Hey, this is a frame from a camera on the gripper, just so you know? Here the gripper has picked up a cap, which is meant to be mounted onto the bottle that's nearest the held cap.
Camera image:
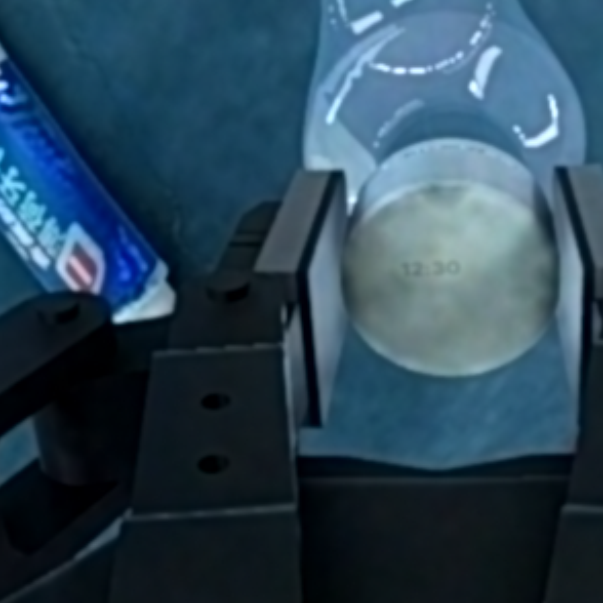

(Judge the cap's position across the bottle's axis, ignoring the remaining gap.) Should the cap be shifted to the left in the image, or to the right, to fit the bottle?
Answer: It should be shifted to the right.
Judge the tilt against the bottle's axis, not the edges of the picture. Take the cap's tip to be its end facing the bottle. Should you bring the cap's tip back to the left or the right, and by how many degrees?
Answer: The left, 5°
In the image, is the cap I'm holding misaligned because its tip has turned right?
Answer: Yes
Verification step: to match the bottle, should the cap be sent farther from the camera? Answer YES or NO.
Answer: YES
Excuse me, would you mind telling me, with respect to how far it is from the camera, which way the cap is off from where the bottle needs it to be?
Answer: Too near the camera
